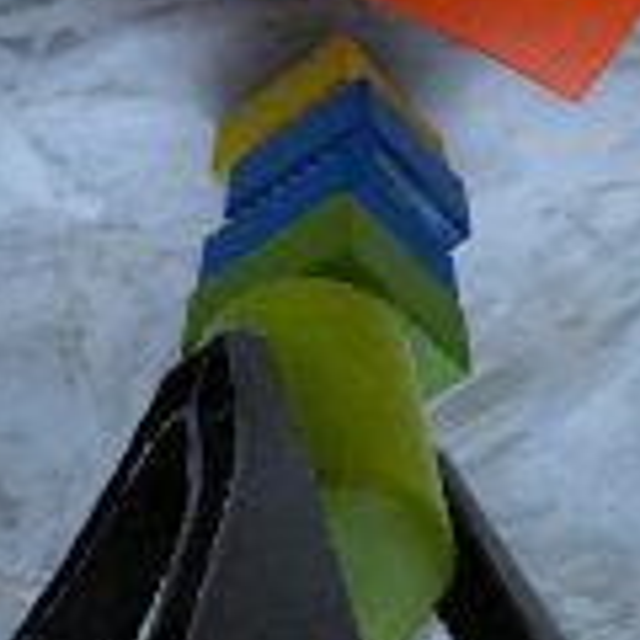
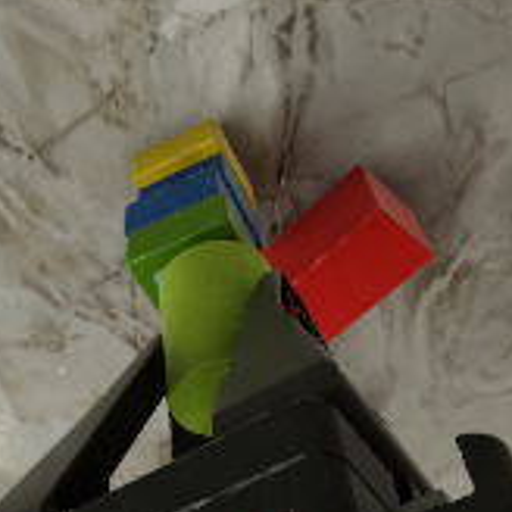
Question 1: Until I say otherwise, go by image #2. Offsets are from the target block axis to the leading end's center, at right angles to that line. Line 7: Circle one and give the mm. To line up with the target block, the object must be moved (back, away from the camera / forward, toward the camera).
Back, away from the camera, 2.2 mm
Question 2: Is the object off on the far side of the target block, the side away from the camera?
No
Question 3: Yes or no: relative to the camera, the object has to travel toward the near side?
No
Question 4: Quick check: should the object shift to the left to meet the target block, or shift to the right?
It should shift to the left.
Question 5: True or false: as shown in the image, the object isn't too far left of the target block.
True
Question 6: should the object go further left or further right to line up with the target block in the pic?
further left
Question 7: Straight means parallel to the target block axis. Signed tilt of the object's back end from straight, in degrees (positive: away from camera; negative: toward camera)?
+6.2°
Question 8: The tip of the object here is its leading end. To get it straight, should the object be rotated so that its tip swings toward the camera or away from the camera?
Away from the camera
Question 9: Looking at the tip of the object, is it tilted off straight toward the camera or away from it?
Toward
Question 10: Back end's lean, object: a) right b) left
a
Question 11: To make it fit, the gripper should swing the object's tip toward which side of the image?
Right
